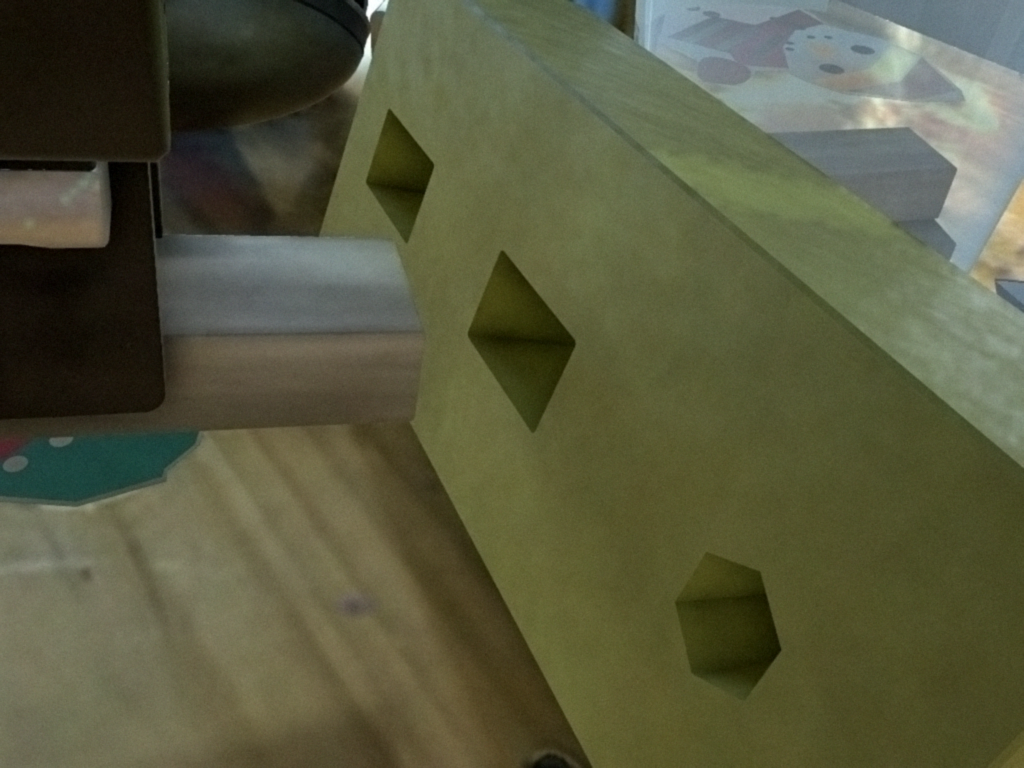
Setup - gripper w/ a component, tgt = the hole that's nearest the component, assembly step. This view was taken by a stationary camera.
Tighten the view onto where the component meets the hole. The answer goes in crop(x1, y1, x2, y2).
crop(160, 70, 710, 620)
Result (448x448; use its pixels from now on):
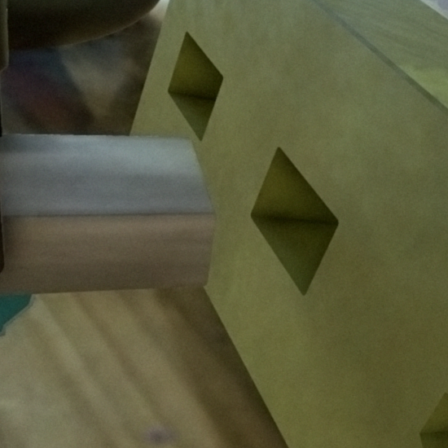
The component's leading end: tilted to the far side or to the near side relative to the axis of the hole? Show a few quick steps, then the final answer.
If it were straight, the component would be seen about 64° from end-on
It's seen about 78° from end-on
Its tail end leans 78 - 64 = 14° to the far side, so its leading end points to the near side
So: near side
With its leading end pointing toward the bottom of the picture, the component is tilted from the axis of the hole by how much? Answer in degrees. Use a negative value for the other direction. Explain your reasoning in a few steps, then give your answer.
Leading end at (198, 208)
30 mm back along its center line: (14, 211)
If it were straight, that would be at (19, 191)
The difference has a component of 20.8 px toward the bottom of the picture
At about 6.43 px/mm, that's 20.8 / 6.43 = 3.2 mm
Its tail end leans asin(3.2 / 30) = 6° that way, so its leading end points toward the top of the picture
So: -6
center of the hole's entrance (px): (290, 218)
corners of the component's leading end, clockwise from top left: (190, 135), (218, 214), (208, 287), (182, 204)
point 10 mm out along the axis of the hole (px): (243, 214)
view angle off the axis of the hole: 58°
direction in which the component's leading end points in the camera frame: [0.95, -0.03, 0.32]
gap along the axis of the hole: 18.7 mm
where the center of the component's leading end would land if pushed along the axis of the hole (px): (290, 217)
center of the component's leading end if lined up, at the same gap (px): (199, 209)
